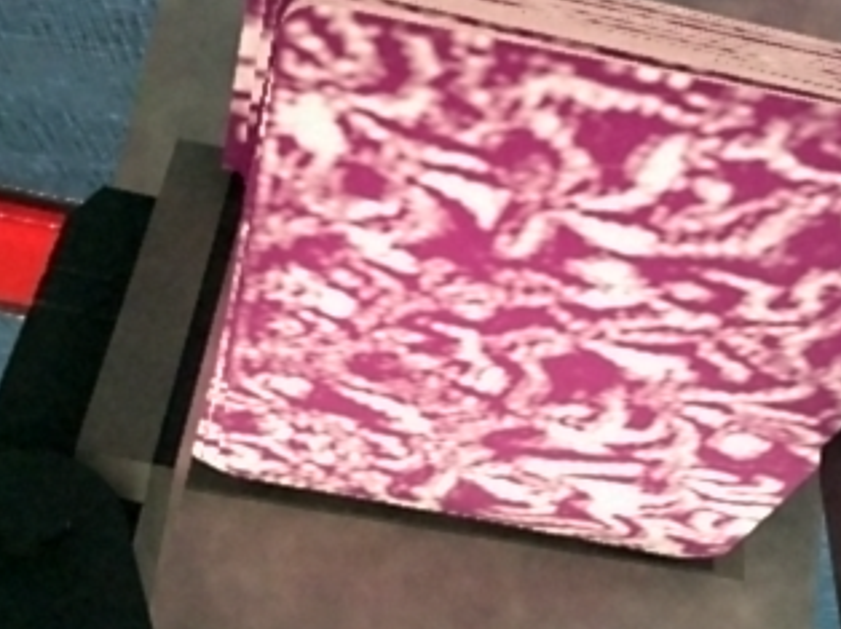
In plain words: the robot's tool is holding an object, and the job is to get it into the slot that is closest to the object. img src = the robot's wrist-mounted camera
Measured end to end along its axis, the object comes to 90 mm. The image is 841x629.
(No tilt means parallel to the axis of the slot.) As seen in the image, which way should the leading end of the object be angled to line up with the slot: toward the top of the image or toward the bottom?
top
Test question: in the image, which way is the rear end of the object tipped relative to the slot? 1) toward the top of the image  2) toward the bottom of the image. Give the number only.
1
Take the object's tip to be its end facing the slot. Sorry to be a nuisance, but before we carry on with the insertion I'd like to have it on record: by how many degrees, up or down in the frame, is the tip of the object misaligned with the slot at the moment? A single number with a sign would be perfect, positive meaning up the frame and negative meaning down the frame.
-8°
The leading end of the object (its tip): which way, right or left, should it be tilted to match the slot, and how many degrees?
Right, 4°
